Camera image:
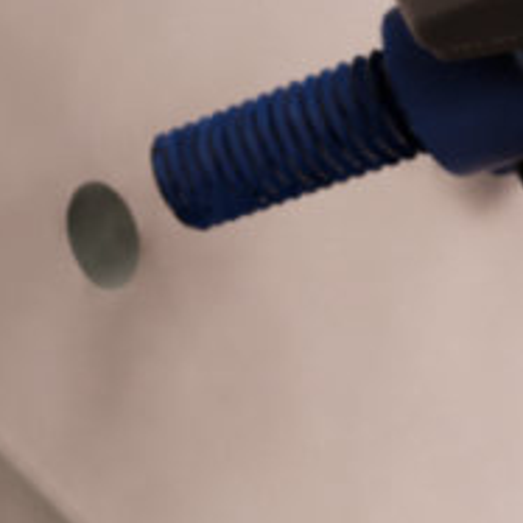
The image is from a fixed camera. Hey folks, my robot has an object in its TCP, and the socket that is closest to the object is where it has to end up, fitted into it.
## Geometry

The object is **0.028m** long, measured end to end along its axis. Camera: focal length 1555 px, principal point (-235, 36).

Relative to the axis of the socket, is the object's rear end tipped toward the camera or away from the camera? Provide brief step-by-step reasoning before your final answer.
If it were straight, the object would be seen about 55° from end-on
It's seen about 64° from end-on
Its rear end leans 64 - 55 = 9° away from the camera, so its leading end points toward the camera
Answer: Away
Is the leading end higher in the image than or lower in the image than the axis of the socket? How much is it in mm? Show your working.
Leading end at (178, 183), socket at (105, 235)
Gap along the axis ≈ 8.8 mm
Pushed straight in, it lands at (92, 205)
Its miss has a component of 32.3 px up in the image
Scale that way ≈ 12.2 px/mm
Offset = 32.3 / 12.2 = 2.6 mm
Answer: Higher, 2.6 mm
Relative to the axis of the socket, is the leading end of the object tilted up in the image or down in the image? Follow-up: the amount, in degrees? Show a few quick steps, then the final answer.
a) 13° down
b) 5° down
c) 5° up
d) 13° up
Leading end at (178, 183)
20 mm back along its center line: (422, 95)
If it were straight, that would be at (412, 122)
The difference has a component of 24.2 px up in the image
At about 14.39 px/mm, that's 24.2 / 14.39 = 1.7 mm
Its rear end leans asin(1.7 / 20) = 5° that way, so its leading end points down in the image
Answer: b
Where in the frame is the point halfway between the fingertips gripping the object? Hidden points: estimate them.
(473, 105)
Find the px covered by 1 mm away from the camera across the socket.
7.5
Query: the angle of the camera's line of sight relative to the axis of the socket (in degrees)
52°
